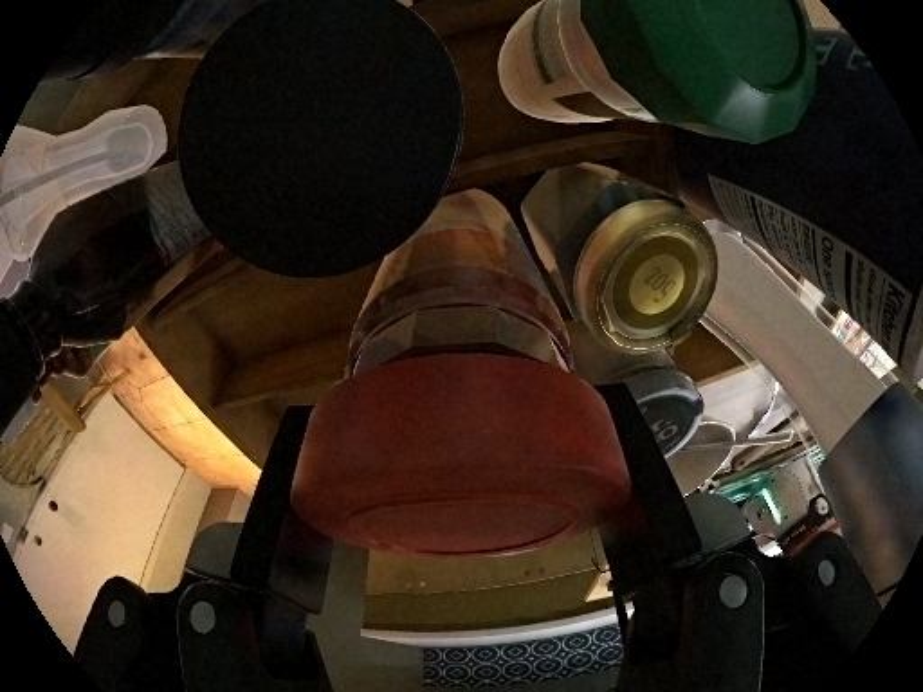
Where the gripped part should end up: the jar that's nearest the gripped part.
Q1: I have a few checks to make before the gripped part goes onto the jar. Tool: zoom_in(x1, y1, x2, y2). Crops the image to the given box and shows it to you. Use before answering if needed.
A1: zoom_in(290, 172, 810, 692)
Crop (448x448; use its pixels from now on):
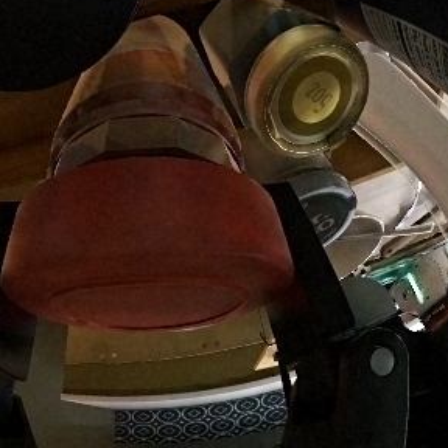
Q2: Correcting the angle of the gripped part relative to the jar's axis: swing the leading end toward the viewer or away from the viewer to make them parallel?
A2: away
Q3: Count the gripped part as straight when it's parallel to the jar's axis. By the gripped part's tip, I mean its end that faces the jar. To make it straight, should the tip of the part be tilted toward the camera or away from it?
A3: The tip should be tilted 8° away from the camera.
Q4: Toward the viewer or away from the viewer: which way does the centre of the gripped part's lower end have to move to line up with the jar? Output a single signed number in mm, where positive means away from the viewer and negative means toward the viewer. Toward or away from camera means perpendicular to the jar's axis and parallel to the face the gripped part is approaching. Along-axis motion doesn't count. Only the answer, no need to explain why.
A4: 2
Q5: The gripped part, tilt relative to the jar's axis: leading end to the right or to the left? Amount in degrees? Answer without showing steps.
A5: 0 degrees
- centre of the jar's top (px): (148, 231)
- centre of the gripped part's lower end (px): (147, 244)
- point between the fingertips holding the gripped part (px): (144, 209)
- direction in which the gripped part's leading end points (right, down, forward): [-0.03, -0.71, 0.70]
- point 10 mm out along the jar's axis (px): (149, 269)
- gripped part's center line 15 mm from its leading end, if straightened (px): (149, 309)
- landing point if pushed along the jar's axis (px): (146, 226)
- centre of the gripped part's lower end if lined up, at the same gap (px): (149, 249)
